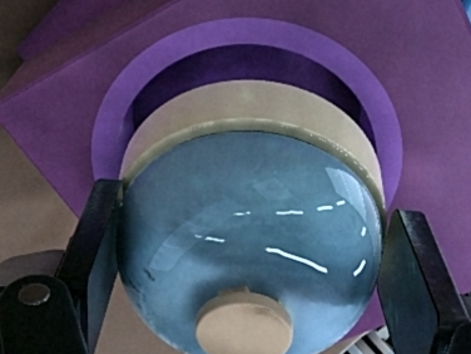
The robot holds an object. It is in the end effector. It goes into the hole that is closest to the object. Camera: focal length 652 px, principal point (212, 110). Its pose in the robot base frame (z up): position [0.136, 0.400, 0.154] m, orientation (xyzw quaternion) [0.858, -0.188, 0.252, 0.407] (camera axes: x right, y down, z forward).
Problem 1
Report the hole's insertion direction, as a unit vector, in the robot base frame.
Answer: [0.52, -0.45, -0.73]
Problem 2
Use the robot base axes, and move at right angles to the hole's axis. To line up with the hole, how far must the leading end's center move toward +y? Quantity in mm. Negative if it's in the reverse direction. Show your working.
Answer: Move to the right ≈ -1.0 mm, along [0.79, -0.07, 0.61]
Move away from the viewer ≈ -4.4 mm, along [-0.33, -0.89, 0.31]
y: -1.0 × -0.07 + -4.4 × -0.89 = 4.0 mm
Answer: 4.0
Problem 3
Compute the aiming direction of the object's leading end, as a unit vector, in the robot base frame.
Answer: [0.58, -0.34, -0.74]
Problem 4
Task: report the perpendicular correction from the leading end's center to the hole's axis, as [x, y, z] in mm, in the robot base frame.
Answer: [0.6, 4.0, -2.0]
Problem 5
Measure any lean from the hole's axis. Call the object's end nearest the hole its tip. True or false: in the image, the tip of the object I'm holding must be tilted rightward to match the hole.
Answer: False
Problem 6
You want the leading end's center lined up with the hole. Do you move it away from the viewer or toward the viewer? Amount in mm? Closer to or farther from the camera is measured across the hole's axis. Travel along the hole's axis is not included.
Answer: 4.4 mm toward
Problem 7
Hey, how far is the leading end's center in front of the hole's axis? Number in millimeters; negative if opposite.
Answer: -4.4
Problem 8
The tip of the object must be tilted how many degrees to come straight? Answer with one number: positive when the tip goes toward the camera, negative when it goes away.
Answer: -7°
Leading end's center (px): (249, 190)
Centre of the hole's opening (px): (245, 166)
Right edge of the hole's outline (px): (376, 166)
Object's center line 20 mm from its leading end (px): (246, 246)
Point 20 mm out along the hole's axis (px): (245, 210)
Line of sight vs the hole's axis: 31 degrees
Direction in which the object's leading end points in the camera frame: [0.07, -0.55, 0.83]
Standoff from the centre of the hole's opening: 4.9 mm
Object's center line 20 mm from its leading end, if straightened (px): (249, 238)
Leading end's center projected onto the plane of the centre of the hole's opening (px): (249, 180)
